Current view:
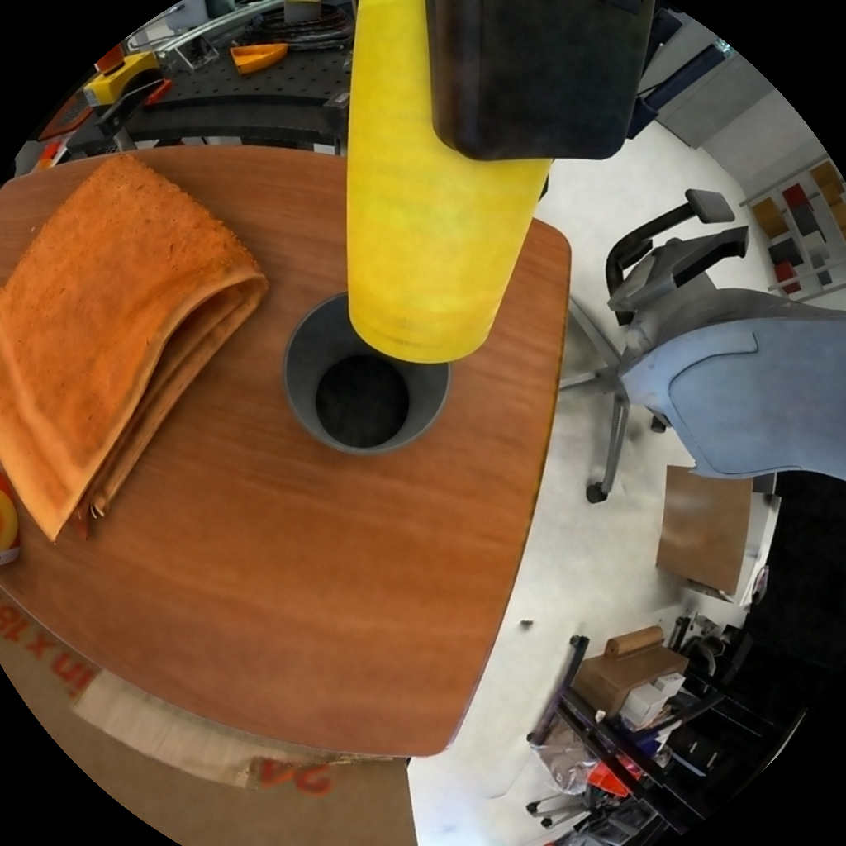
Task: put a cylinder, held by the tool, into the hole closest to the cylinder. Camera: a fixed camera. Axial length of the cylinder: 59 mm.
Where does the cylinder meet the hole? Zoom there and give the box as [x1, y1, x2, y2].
[180, 60, 630, 510]
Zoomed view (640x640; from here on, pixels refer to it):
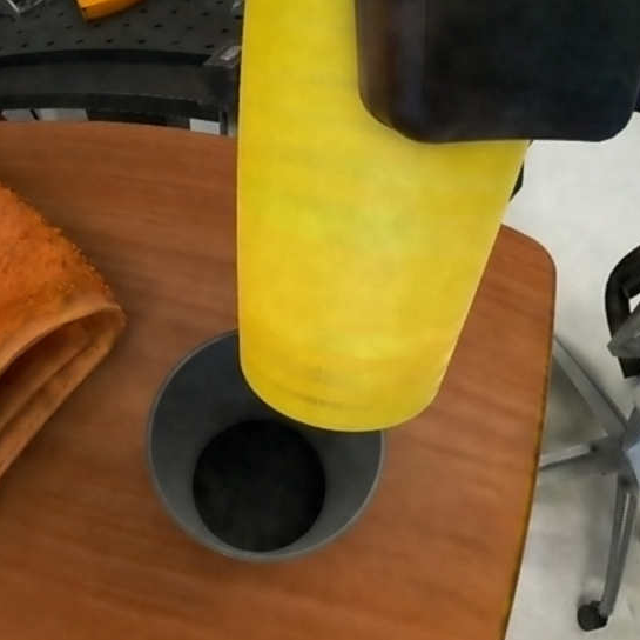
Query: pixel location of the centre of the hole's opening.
(267, 436)
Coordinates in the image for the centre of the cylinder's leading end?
(342, 356)
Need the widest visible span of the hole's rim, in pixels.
230
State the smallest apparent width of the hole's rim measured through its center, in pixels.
223
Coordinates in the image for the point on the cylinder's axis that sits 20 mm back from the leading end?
(363, 235)
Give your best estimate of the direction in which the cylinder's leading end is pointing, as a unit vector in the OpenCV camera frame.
[-0.13, 0.50, 0.86]
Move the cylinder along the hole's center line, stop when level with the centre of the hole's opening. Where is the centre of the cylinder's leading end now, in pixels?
(322, 395)
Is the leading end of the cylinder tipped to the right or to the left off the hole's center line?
Right
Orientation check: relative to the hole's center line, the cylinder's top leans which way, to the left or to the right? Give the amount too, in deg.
10 deg left
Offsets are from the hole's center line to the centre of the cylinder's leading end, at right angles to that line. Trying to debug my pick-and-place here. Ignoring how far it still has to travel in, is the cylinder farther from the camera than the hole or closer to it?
Farther
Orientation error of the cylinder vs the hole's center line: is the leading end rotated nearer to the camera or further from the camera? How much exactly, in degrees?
24 deg nearer
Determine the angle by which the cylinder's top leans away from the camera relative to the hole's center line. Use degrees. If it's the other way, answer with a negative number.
24
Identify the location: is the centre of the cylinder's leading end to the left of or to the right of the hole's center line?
Right
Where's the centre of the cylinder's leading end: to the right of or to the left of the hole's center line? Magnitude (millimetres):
6.9 mm right
